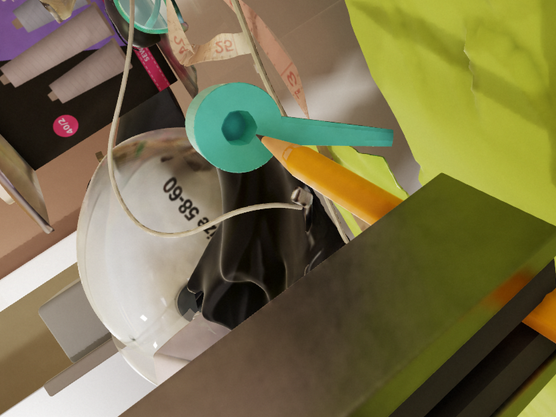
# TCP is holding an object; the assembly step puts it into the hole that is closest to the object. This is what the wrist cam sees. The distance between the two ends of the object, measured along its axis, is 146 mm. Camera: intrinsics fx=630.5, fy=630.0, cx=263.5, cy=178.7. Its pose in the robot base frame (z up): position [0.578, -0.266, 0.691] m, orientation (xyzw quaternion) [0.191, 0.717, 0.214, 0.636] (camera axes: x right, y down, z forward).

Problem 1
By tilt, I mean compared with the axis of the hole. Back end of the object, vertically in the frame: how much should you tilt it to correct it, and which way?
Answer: 15°, up

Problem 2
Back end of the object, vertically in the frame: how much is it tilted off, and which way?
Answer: 15°, down

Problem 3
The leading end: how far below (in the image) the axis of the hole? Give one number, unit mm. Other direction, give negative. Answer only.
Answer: 0

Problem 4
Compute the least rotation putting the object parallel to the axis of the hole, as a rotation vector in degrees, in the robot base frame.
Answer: [2, 10, 24]

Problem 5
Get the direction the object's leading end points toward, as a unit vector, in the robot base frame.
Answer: [0.82, -0.55, 0.16]

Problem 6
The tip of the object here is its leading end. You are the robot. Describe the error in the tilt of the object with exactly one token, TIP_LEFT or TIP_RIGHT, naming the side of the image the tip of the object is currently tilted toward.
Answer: TIP_LEFT

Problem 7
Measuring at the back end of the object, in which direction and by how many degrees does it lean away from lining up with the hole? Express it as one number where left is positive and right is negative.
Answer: -21°
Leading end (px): (256, 135)
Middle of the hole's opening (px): (239, 128)
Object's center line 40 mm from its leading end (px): (361, 197)
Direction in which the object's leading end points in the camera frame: [-0.53, -0.37, 0.76]
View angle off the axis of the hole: 10°

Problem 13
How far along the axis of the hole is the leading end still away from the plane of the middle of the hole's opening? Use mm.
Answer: Can't tell exactly from nearly end-on: about 11 to 31 mm. A look from the side would settle it.
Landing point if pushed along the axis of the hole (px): (238, 129)
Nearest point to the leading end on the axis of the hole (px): (257, 133)
